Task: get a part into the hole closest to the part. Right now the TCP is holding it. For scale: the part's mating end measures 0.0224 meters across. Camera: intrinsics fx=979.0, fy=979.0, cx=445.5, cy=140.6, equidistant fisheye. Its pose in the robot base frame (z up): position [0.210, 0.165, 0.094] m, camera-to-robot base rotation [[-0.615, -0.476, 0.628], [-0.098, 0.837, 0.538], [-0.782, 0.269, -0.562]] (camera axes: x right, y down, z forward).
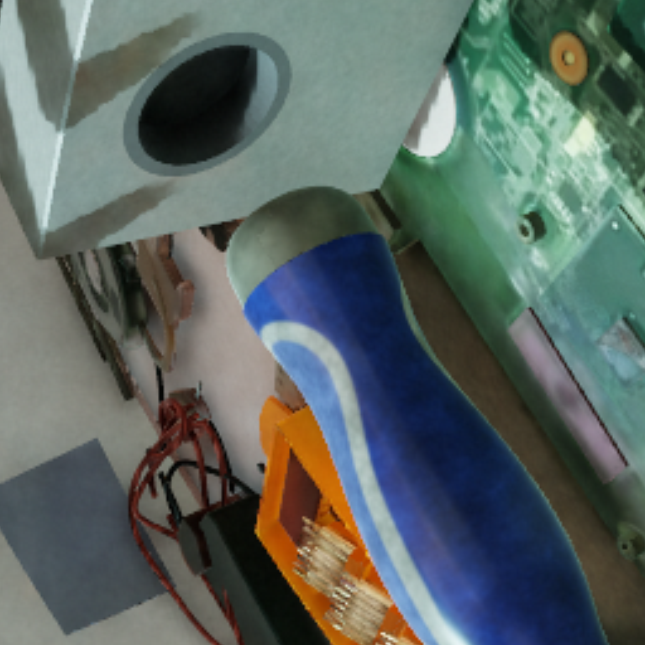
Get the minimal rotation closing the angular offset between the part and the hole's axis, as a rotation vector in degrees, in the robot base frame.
[-1, -2, 9]

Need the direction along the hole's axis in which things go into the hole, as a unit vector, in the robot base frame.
[0.97, -0.24, 0.00]

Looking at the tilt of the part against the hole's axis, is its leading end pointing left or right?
Right

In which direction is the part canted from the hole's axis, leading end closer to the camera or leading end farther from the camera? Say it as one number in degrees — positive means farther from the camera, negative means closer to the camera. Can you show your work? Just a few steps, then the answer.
If it were straight, the part would be seen about 59° from end-on
It's seen about 66° from end-on
Its rear end leans 66 - 59 = 7° farther from the camera, so its leading end points closer to the camera
Answer: -7
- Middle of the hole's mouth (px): (209, 107)
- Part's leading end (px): (279, 211)
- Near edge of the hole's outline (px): (180, 64)
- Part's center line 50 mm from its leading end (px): (447, 511)
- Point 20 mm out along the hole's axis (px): (268, 194)
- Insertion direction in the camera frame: [-0.57, -0.67, 0.48]
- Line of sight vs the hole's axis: 51°
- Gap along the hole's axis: 23.4 mm
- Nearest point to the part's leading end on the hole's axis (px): (279, 210)
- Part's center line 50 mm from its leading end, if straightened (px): (477, 484)
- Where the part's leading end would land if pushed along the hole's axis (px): (209, 108)
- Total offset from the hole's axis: 0.1 mm
